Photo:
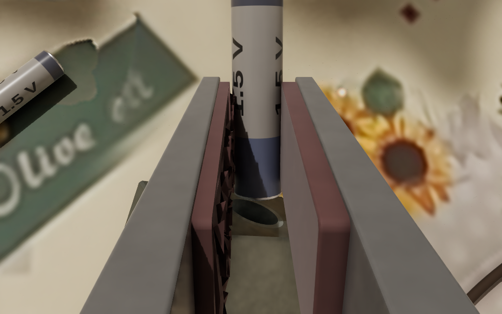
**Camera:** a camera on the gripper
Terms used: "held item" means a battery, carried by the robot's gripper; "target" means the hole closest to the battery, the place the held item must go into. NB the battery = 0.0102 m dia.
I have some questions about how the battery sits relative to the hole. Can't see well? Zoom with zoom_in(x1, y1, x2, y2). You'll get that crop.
zoom_in(190, 50, 420, 280)
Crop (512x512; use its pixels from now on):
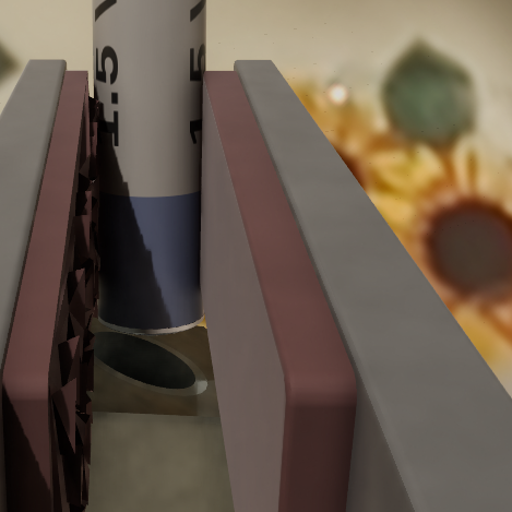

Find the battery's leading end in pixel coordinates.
x=150, y=330

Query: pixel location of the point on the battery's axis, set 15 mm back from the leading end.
x=150, y=177

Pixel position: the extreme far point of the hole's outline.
x=148, y=341

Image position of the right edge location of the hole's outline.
x=195, y=380

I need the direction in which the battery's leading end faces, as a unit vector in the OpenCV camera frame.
[0.01, 0.97, 0.24]

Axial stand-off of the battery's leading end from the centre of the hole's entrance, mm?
3.2 mm

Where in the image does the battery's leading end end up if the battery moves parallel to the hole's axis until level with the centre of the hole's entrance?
x=139, y=359

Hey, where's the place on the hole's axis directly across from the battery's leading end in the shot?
x=152, y=330

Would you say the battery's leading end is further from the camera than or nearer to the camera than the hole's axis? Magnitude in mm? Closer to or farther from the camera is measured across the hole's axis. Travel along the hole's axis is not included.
0.4 mm nearer

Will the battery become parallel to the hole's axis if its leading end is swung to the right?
no
